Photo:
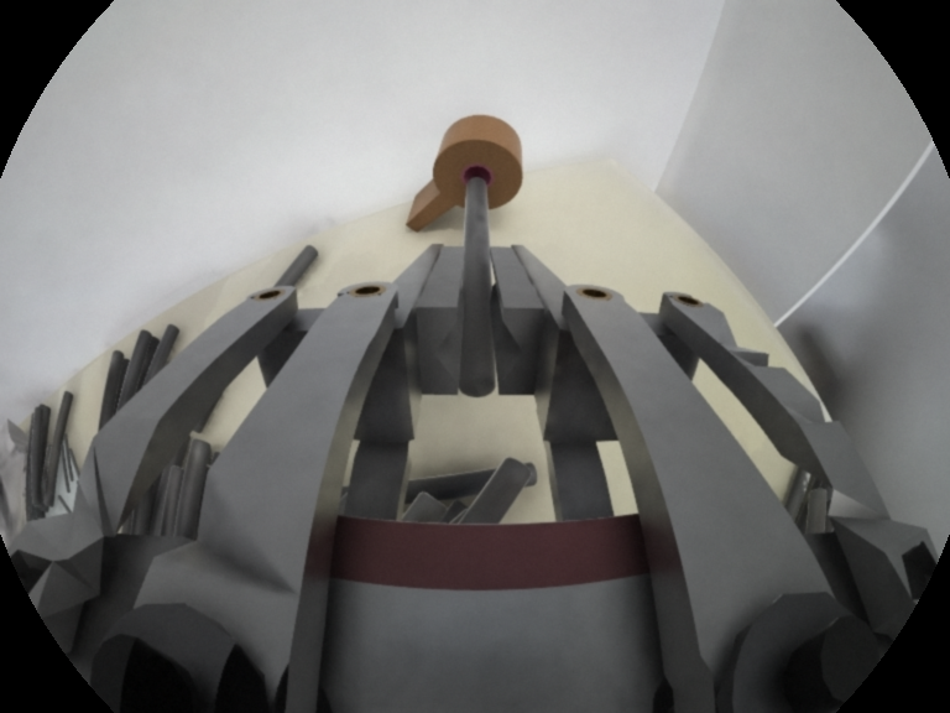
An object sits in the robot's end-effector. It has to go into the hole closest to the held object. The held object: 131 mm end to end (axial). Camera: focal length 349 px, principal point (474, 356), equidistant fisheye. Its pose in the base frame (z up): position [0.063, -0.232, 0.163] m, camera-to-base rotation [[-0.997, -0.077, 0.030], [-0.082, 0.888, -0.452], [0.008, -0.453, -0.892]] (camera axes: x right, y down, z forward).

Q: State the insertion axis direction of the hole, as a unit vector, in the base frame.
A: [0.00, -1.00, 0.00]
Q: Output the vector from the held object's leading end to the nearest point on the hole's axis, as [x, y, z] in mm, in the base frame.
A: [0.1, 0.0, 0.2]
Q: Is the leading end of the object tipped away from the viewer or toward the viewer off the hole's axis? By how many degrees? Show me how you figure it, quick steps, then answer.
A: Leading end at (476, 184)
50 mm back along its center line: (476, 230)
If it were straight, that would be at (467, 246)
The difference has a component of 14.8 px toward the viewer
At about 1.57 px/mm, that's 14.8 / 1.57 = 9.4 mm
Its tail end leans asin(9.4 / 50) = 11° that way, so its leading end points away from the viewer
=> 11° away
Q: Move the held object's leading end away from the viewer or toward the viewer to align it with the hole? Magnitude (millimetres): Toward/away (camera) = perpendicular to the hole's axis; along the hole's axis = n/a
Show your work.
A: Leading end at (476, 184), hole at (477, 177)
Gap along the axis ≈ 7.4 mm
Pushed straight in, it lands at (477, 177)
Its miss has a component of 0.3 px away from the viewer
Scale that way ≈ 1.4 px/mm
Offset = 0.3 / 1.4 = 0.2 mm
=> 0.2 mm toward
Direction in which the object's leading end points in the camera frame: [0.00, -0.79, 0.61]
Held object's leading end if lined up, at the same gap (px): (476, 184)
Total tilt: 11°
